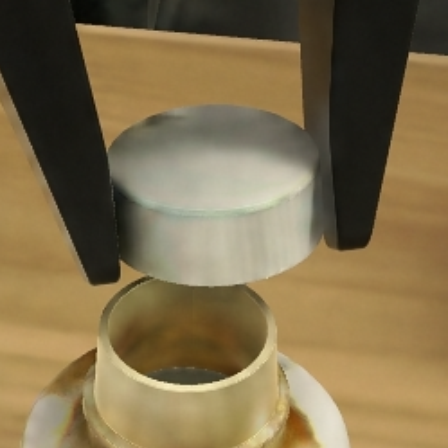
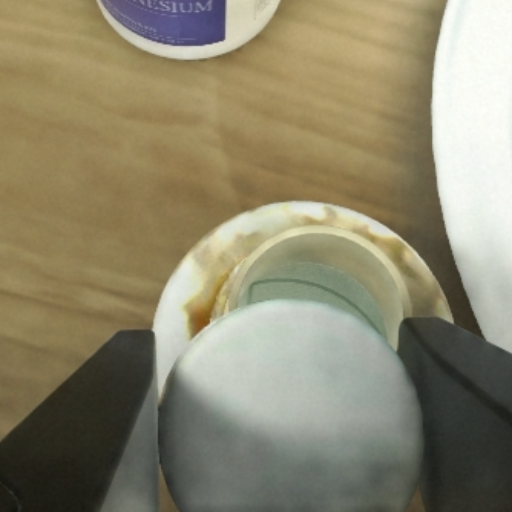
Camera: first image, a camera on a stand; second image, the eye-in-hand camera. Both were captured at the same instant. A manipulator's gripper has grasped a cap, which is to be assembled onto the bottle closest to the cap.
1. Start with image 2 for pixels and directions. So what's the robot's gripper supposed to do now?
Swing the cap's tail end 10 degrees up in the image, pivoting on its leading end. Shift the cap 5.0 mm right and 13.5 mm up in the image. Then push it straight on.
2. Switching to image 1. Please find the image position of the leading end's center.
(214, 229)
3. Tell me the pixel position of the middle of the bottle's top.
(187, 328)
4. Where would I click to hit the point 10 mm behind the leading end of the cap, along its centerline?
(212, 160)
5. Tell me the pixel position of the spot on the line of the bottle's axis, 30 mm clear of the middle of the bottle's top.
(192, 139)
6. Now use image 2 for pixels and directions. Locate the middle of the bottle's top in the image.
(320, 312)
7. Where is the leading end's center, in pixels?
(282, 428)
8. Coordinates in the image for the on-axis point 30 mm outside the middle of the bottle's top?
(353, 238)
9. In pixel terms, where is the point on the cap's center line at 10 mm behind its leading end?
(291, 434)
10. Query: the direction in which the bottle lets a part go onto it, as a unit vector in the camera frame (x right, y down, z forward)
[0.01, 0.38, 0.93]
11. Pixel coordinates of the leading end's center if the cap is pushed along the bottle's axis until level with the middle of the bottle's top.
(280, 432)
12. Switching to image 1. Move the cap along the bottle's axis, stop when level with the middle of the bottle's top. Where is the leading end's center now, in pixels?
(213, 251)
